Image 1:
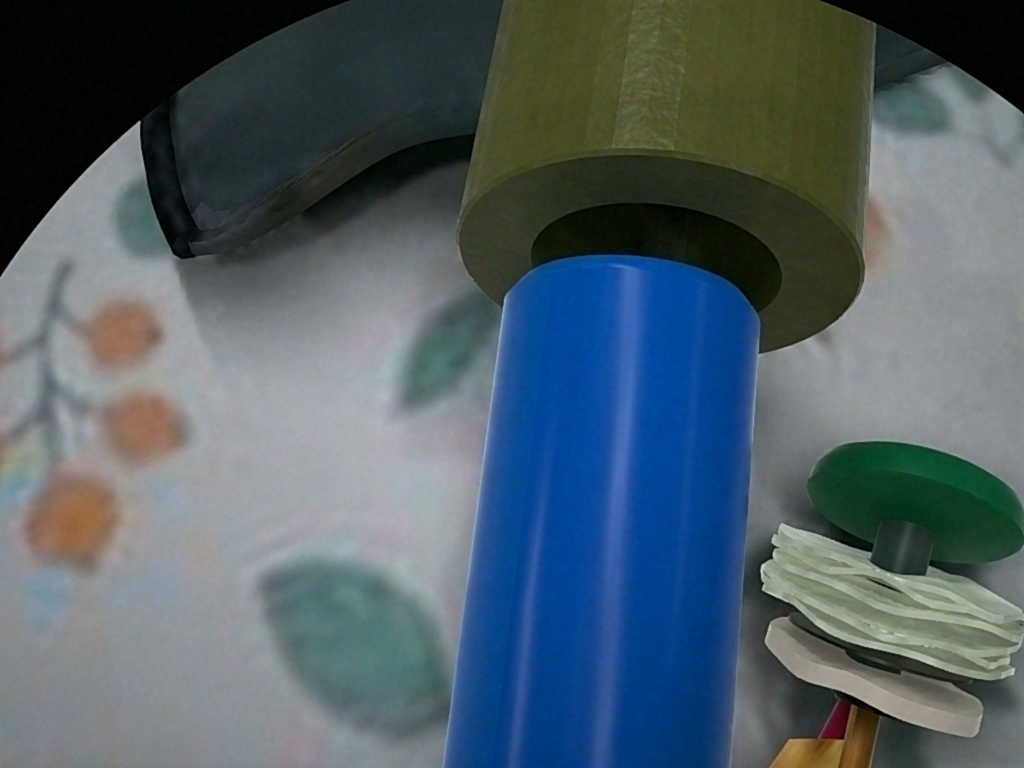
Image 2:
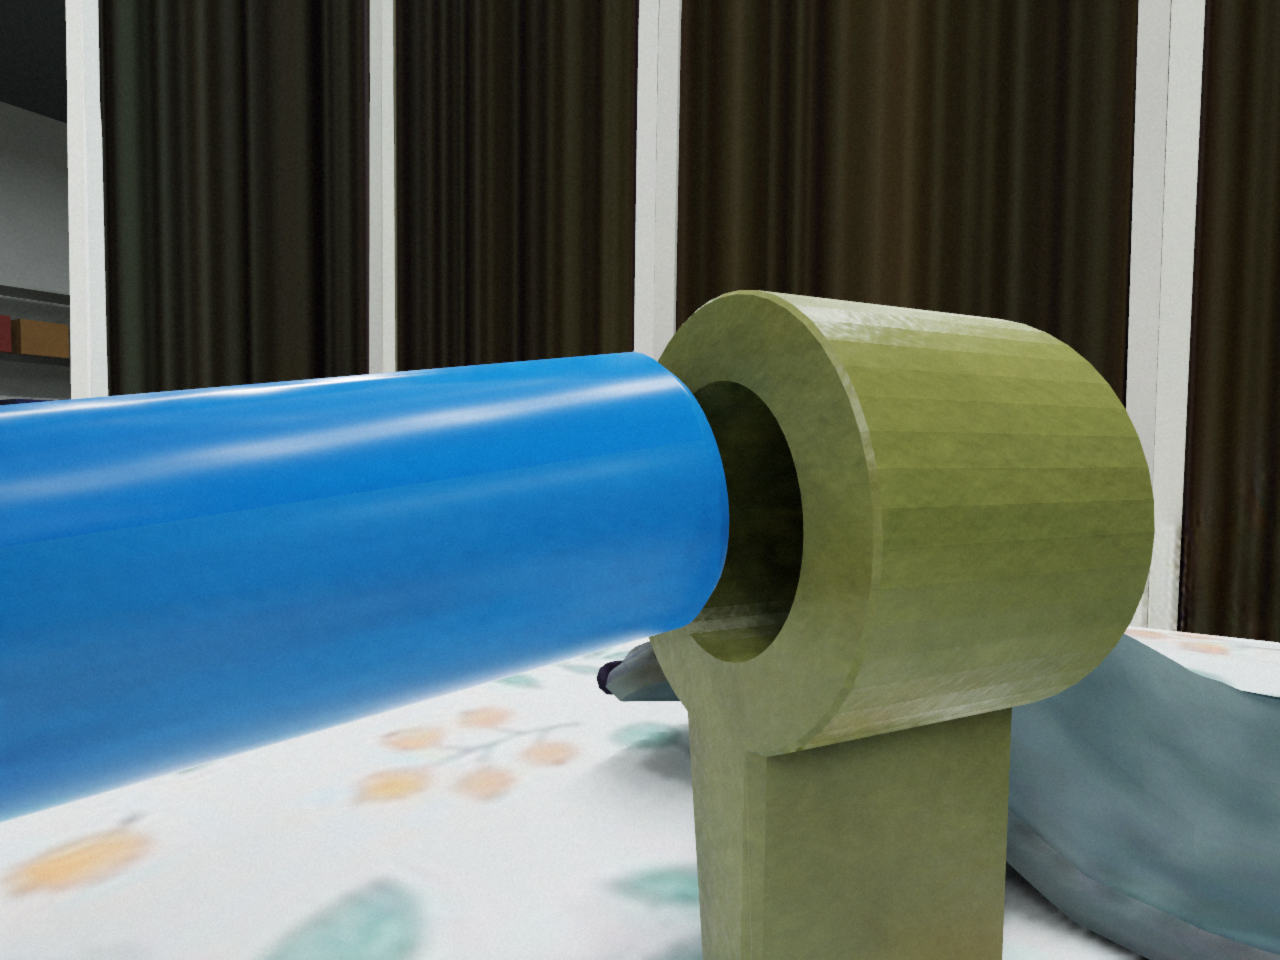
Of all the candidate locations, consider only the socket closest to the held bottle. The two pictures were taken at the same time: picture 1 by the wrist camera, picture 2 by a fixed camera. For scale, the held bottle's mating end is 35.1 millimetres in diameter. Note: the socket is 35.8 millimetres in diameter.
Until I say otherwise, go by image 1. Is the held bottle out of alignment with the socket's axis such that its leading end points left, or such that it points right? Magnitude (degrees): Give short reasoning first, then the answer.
Leading end at [632, 298]
50 mm back along its center line: [595, 667]
If it were straight, that would be at [584, 658]
The difference has a component of 12.4 px right
At about 8.09 px/mm, that's 12.4 / 8.09 = 1.5 mm
Its tail end leans asin(1.5 / 50) = 2° that way, so its leading end points left
So: left, 2°

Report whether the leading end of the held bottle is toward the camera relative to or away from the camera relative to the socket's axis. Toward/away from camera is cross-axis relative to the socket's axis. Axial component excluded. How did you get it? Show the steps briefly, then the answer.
Image 1: leading end at [632, 298], socket at [654, 272]
Image 2: leading end at [660, 488], socket at [716, 520]
Let g be the gap along the axis, d the offset away from image 1's camera, and s the offset to the right in image 1
s ≈ -2.6 mm
In image 1 it looks 3.9 mm out along the axis: 0.87 g + 0.5 d = 3.9
In image 2 it looks -4.3 mm across the axis (down is positive): 0.99 d + 0.11 s = -4.3
Solving: g = 6.8 mm, d = -4.1 mm
So: toward

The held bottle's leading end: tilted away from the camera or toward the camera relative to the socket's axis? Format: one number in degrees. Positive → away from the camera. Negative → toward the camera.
-8
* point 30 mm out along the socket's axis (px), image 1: [629, 467]
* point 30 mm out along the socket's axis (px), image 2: [484, 529]
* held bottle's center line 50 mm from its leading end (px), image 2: [213, 569]
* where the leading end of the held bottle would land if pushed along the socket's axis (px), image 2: [706, 487]
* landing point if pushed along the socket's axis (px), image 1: [638, 255]

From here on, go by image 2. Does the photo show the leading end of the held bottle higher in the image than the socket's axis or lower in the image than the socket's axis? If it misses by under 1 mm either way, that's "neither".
higher

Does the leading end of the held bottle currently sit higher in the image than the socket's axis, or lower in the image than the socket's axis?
higher
